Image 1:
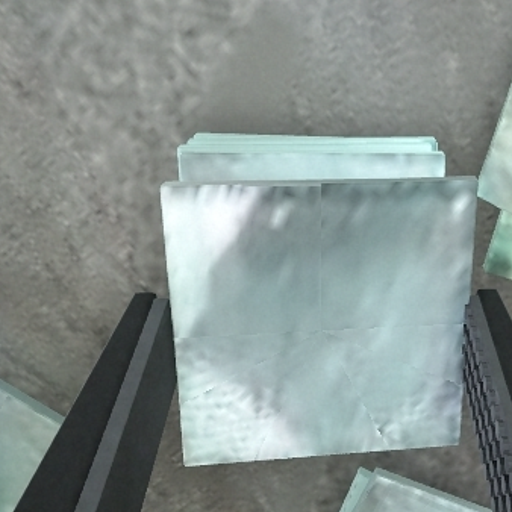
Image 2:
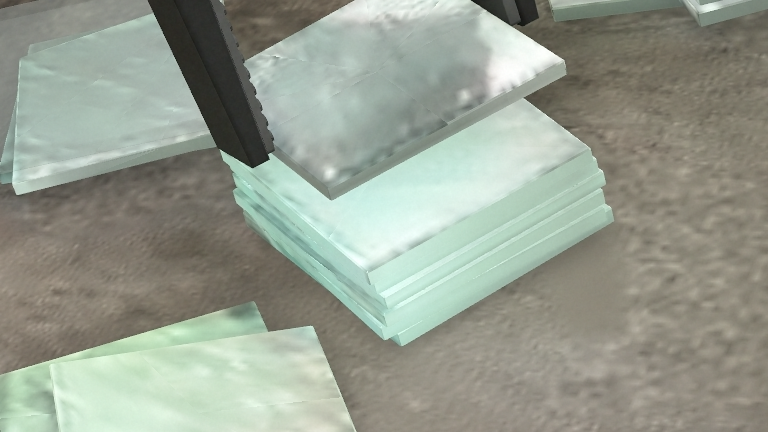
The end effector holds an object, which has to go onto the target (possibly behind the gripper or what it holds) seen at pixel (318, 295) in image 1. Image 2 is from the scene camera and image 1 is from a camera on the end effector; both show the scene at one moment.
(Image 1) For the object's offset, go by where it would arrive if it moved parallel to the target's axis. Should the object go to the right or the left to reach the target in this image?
The left
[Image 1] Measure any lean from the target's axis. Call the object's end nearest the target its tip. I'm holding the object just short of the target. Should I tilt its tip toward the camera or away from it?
Away from the camera.
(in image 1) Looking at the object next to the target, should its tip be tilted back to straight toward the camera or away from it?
Its tip should be tilted back away from the camera.
